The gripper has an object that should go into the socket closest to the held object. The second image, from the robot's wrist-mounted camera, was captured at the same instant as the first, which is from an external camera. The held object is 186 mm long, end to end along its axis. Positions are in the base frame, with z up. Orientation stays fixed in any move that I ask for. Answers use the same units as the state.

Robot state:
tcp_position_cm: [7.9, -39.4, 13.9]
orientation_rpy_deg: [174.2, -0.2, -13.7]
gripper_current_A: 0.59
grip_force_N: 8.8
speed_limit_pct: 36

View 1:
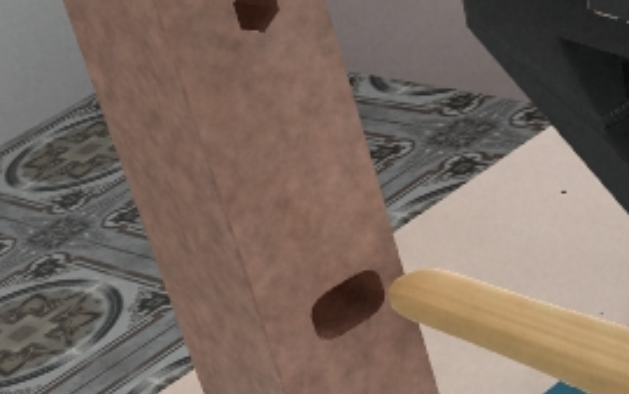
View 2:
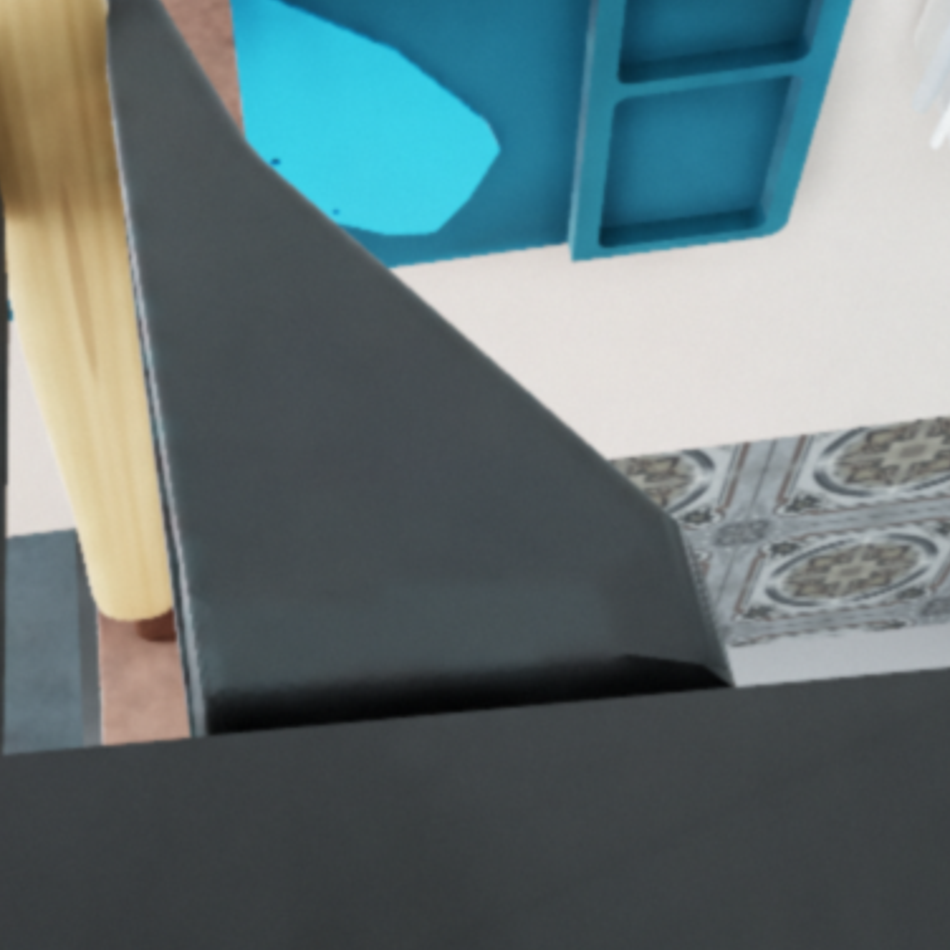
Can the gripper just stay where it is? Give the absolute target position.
[7.9, -39.4, 13.9]
